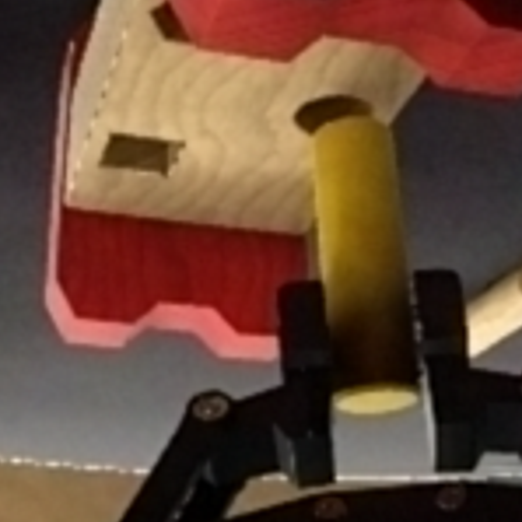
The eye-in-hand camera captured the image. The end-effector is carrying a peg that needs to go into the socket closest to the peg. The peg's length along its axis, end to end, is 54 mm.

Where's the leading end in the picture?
[351, 133]

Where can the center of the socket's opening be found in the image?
[333, 117]

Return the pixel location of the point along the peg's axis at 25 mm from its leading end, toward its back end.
[362, 251]

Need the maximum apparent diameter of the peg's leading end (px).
80

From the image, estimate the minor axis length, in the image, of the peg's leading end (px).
39

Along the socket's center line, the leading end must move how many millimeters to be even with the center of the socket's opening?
6.0 mm

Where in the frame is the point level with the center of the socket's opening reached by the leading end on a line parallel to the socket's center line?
[349, 107]

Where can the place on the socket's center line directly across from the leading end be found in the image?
[335, 143]

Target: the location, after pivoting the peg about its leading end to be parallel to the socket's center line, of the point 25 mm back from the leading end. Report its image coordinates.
[361, 250]

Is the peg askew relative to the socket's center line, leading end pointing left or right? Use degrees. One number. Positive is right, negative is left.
-0.4

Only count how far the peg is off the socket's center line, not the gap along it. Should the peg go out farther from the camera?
Yes

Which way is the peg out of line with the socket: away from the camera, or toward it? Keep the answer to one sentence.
It is out of line toward the camera.
